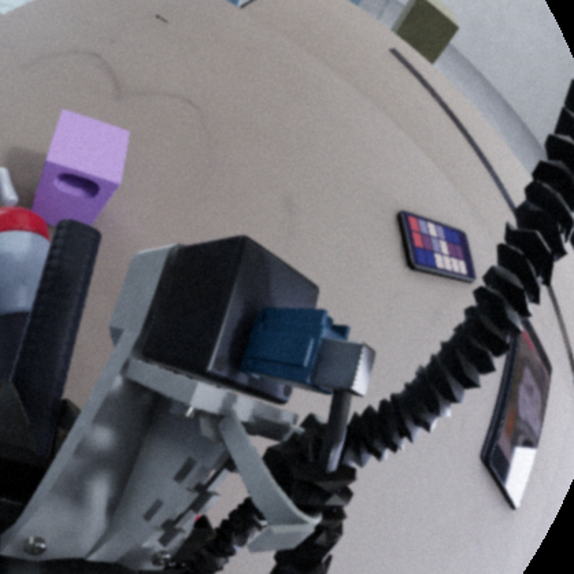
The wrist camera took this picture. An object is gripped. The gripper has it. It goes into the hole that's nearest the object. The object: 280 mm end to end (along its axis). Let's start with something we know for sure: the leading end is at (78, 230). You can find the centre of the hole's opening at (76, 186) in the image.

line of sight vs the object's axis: 54.5 degrees
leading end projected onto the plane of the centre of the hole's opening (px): (89, 182)
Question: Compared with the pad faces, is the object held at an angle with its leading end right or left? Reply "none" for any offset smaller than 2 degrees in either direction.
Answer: none
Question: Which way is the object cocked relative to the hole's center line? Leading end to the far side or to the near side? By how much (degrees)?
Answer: 9.9 degrees to the far side
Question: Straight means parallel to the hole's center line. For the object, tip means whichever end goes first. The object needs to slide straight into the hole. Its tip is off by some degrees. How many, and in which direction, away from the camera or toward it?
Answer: 9.9 degrees, away from the camera.
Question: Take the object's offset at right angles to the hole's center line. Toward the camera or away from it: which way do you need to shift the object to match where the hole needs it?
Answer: Away
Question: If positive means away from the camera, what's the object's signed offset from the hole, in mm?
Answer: -8.3 mm
